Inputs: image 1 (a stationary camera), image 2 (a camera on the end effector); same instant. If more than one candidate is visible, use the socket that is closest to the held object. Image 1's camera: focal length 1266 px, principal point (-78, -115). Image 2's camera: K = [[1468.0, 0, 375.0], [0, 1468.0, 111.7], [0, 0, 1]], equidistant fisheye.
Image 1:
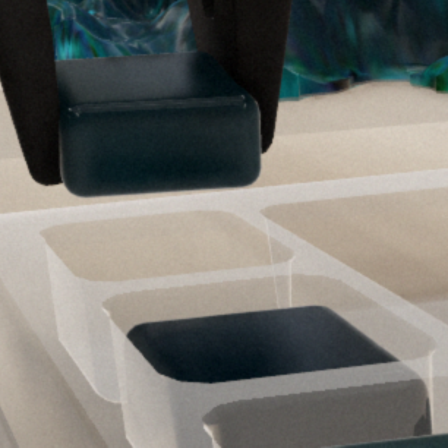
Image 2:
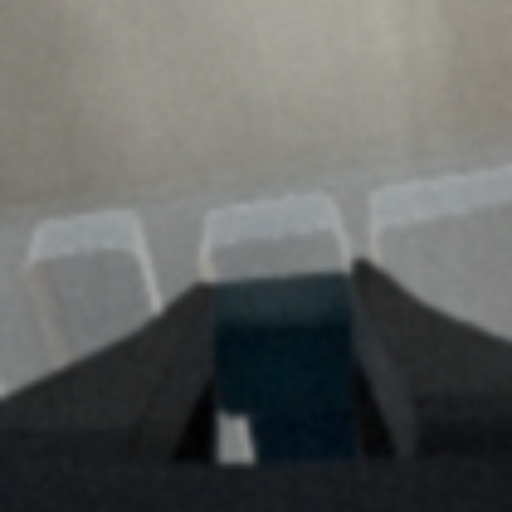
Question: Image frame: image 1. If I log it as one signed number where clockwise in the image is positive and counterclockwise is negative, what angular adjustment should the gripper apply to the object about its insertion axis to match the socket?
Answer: -6°
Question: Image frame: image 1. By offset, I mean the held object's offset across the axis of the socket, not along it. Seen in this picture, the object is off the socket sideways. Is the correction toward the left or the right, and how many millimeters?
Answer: Toward the right, 1 mm
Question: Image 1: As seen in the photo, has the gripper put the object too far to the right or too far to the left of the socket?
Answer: It has put it too far to the left.
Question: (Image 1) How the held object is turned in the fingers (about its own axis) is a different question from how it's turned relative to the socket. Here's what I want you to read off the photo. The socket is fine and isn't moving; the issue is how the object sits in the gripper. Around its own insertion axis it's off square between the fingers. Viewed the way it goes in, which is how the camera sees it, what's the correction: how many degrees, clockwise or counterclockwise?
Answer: 2 degrees clockwise
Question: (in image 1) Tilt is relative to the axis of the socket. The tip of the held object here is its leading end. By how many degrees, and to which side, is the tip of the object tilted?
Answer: 2° to the left
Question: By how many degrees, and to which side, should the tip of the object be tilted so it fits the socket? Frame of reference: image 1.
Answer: 2° to the right
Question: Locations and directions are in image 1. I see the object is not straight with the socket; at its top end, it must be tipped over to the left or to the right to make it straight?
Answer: It must be tipped to the left.
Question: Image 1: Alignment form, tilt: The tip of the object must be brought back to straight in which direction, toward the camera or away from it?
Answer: The tip must be brought back 8° toward the camera.
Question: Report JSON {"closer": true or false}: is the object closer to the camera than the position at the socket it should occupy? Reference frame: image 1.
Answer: {"closer": false}
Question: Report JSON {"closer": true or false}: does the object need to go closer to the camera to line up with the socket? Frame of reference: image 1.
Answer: {"closer": true}
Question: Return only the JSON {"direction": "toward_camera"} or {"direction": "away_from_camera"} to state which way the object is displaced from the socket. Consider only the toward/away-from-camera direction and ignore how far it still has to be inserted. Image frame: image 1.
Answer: {"direction": "away_from_camera"}
